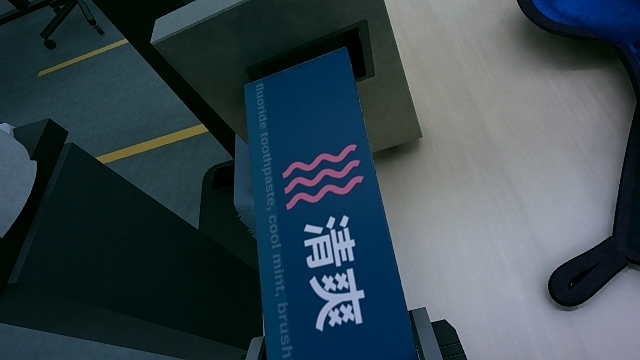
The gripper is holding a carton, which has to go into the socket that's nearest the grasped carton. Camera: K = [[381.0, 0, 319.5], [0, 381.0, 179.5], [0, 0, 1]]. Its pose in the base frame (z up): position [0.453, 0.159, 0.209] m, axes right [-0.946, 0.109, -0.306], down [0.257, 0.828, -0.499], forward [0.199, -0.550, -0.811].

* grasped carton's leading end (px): (300, 84)
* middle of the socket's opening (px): (311, 72)
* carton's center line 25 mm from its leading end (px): (306, 127)
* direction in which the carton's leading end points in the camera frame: [-0.13, -0.90, 0.41]
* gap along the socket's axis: 5.5 mm
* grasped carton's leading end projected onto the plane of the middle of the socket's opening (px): (299, 76)
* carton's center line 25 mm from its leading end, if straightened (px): (303, 122)
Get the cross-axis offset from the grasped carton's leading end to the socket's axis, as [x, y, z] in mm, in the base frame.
[-6.4, 0.1, 0.5]
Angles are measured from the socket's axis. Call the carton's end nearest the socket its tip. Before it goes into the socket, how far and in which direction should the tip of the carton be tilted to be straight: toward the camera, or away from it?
9° away from the camera
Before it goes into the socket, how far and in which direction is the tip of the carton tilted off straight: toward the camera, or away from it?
9° toward the camera
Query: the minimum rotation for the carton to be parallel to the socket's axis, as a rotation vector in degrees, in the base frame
[9, 0, 0]
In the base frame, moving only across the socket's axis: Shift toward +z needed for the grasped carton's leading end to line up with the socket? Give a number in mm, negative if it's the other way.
0.5
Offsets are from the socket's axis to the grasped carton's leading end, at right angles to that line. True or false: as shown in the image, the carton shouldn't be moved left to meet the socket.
True
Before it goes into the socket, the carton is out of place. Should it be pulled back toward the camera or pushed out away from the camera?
Pulled back
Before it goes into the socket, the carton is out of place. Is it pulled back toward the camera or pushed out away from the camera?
Pushed out
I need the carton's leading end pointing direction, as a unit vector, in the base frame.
[-0.02, -0.99, 0.16]
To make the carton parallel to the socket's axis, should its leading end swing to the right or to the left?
right
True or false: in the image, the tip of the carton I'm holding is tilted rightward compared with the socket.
False
